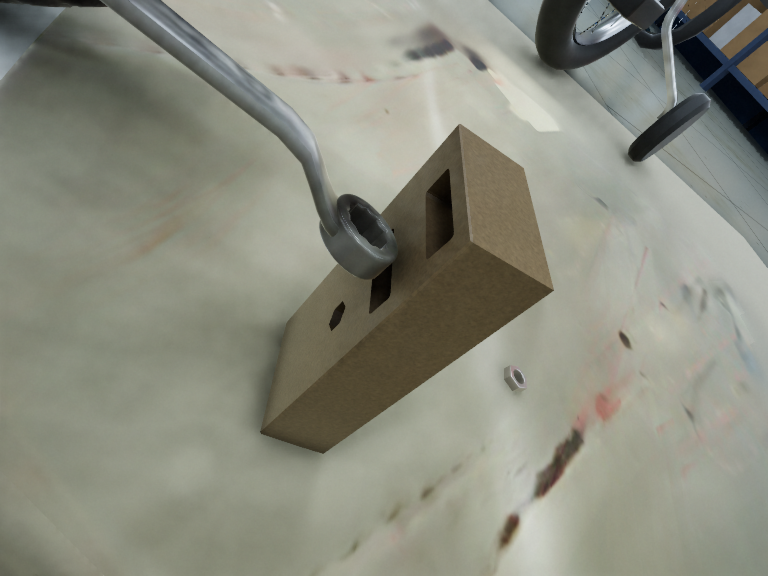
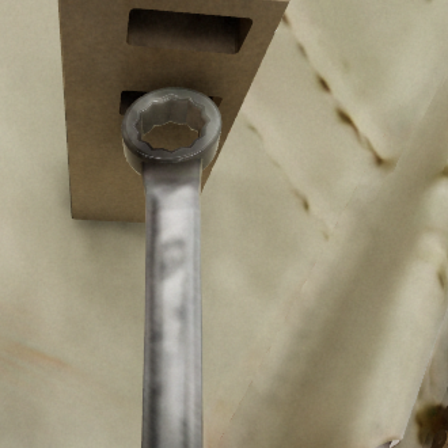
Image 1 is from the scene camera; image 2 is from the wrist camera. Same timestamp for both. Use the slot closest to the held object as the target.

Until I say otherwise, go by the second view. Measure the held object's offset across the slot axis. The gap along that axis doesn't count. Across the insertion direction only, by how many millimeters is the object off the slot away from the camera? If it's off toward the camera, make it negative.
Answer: -4.3 mm

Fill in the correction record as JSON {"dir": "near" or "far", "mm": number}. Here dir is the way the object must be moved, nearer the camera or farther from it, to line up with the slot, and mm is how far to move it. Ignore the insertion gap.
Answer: {"dir": "far", "mm": 4.3}

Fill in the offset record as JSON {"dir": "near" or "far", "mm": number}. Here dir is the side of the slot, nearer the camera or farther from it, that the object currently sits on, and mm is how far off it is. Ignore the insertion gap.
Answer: {"dir": "near", "mm": 4.3}

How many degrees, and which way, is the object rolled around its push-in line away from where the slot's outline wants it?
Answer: 11.0° counterclockwise.

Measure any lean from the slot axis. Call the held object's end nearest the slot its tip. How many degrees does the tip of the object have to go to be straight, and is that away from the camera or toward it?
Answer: 8.4°, toward the camera
